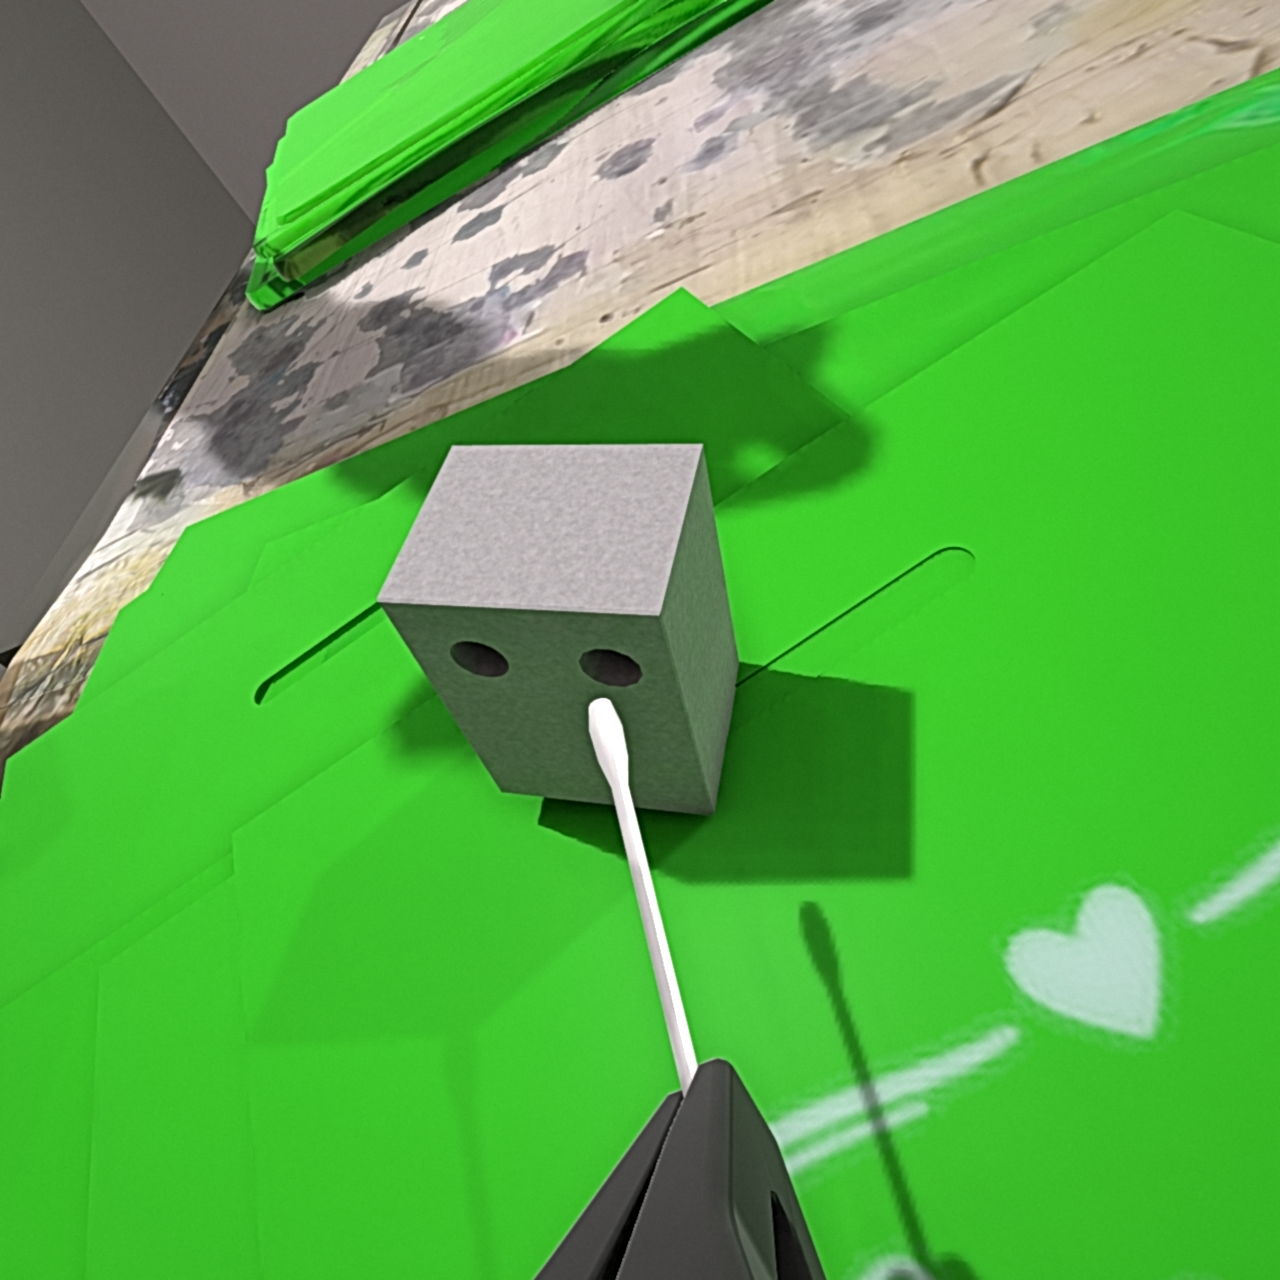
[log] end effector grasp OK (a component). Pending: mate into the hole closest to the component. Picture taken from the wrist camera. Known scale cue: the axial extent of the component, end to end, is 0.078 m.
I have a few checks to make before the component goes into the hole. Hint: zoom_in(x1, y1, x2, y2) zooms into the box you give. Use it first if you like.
zoom_in(430, 610, 720, 900)
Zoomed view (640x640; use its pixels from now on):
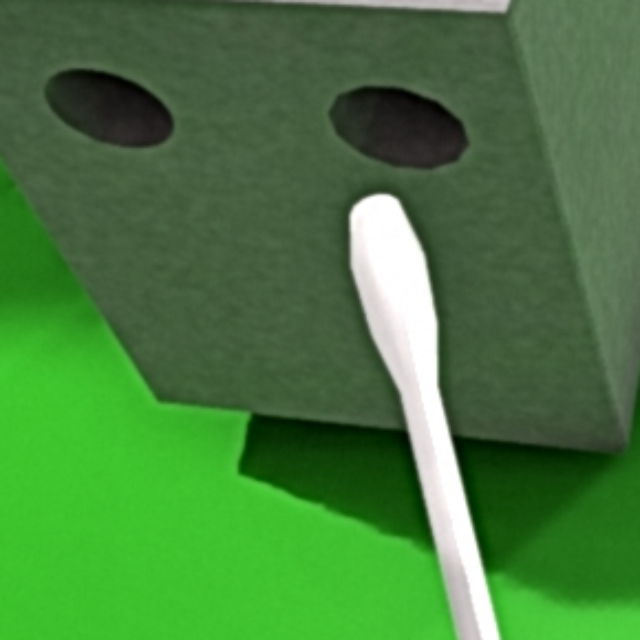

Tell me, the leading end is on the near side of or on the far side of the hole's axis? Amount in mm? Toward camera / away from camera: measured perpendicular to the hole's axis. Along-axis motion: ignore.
0.3 mm to the near side

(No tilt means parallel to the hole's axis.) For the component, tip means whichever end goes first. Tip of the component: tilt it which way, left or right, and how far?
24° to the right

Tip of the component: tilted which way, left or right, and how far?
24° to the left

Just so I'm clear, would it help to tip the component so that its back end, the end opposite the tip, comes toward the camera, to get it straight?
No

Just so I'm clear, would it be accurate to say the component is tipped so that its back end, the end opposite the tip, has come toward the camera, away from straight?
Yes

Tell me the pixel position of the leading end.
[372, 196]

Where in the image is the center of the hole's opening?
[398, 128]

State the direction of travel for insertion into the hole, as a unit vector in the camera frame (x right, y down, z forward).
[0.21, -0.79, 0.57]

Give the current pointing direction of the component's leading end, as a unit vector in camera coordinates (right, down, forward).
[-0.22, -0.75, 0.62]

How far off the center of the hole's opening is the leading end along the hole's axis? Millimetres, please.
6.2 mm

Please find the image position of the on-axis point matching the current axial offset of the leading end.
[378, 200]

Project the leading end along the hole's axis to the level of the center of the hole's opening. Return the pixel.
[392, 124]
